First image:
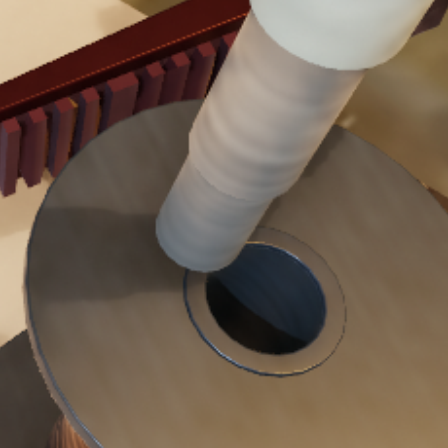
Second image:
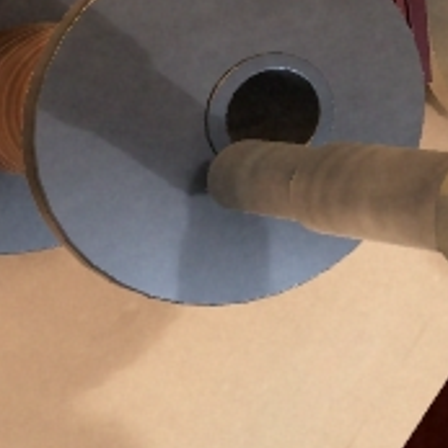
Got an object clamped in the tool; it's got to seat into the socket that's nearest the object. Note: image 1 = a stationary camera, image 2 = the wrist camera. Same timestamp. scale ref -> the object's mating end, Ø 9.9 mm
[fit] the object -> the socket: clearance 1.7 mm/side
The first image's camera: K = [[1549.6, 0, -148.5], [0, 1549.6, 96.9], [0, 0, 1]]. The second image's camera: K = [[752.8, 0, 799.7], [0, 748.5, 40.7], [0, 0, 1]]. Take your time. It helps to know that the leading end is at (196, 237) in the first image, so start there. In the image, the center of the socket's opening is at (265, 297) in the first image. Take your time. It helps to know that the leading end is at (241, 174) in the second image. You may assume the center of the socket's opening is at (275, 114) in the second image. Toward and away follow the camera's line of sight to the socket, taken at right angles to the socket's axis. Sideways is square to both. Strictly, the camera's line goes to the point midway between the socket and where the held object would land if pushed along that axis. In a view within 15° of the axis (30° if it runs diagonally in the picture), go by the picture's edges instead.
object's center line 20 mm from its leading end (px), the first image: (247, 145)
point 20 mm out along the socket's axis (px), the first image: (326, 214)
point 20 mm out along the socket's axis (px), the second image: (371, 121)
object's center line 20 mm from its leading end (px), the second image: (339, 187)
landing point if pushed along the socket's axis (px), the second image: (228, 172)
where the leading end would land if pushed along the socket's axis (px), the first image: (189, 248)

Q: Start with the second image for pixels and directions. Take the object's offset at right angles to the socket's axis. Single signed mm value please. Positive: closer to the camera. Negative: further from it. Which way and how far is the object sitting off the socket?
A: 5

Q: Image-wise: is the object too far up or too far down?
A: Too far down

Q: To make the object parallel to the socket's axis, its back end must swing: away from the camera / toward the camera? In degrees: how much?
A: 0.5° away
